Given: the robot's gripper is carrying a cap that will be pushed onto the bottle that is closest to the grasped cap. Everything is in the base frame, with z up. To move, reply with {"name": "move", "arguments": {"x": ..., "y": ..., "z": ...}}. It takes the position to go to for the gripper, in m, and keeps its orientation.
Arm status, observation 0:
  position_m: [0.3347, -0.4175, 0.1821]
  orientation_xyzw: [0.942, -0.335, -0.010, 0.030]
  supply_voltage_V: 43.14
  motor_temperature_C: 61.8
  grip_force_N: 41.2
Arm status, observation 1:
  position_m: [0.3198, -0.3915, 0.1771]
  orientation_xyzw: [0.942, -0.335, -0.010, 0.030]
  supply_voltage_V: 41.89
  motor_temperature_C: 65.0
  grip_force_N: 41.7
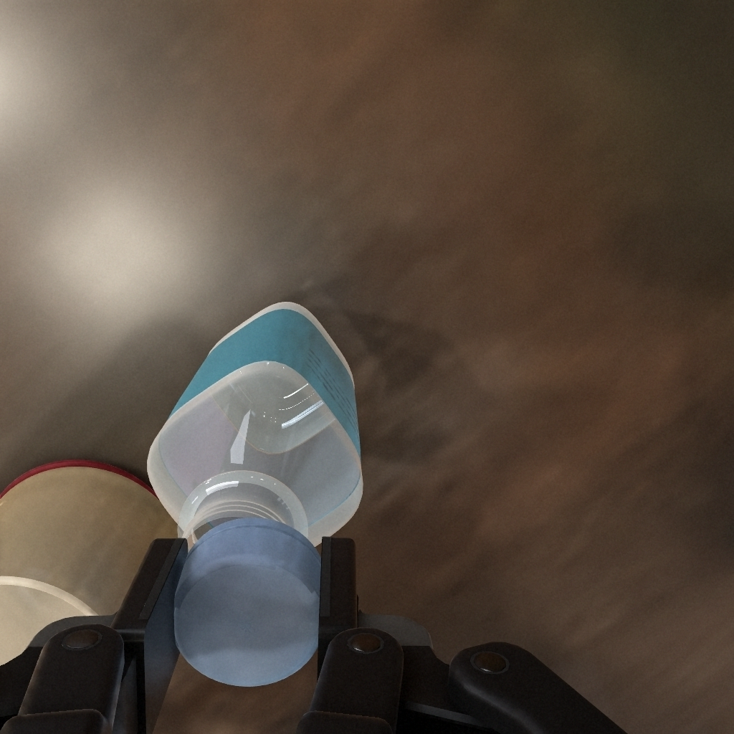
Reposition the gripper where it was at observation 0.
{"name": "move", "arguments": {"x": 0.3347, "y": -0.4175, "z": 0.1821}}

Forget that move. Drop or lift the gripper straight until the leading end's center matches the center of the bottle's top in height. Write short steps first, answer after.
Now at [0.3198, -0.3915, 0.1771]
Move by [0.0000, 0.0000, -0.0095]
x: 0.3198 + 0.0000 = 0.3198
y: -0.3915 + 0.0000 = -0.3915
z: 0.1771 - 0.0095 = 0.1676
Answer: {"name": "move", "arguments": {"x": 0.3198, "y": -0.3915, "z": 0.1676}}

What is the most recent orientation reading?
[0.942, -0.335, -0.010, 0.030]

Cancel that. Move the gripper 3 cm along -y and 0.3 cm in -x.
{"name": "move", "arguments": {"x": 0.3168, "y": -0.4215, "z": 0.1771}}
